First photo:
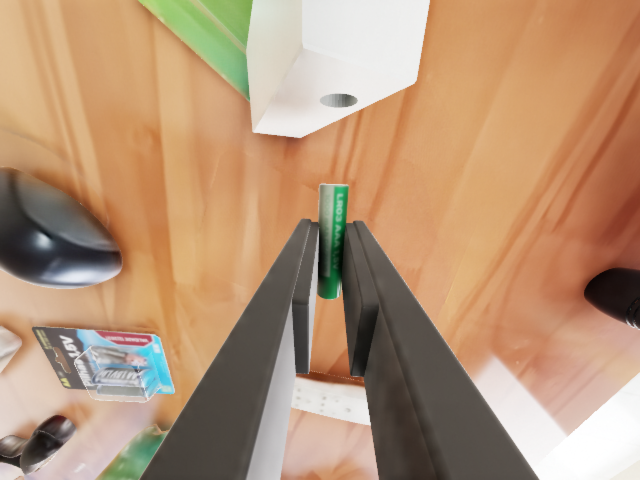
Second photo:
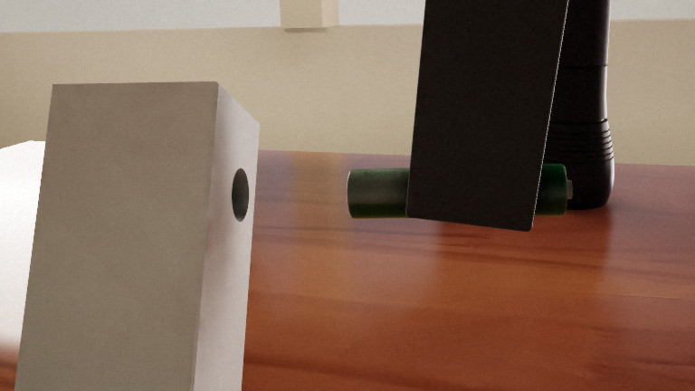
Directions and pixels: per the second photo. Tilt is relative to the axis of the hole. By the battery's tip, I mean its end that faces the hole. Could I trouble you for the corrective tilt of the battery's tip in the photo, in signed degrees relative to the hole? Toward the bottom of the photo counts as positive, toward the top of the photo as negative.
-2°
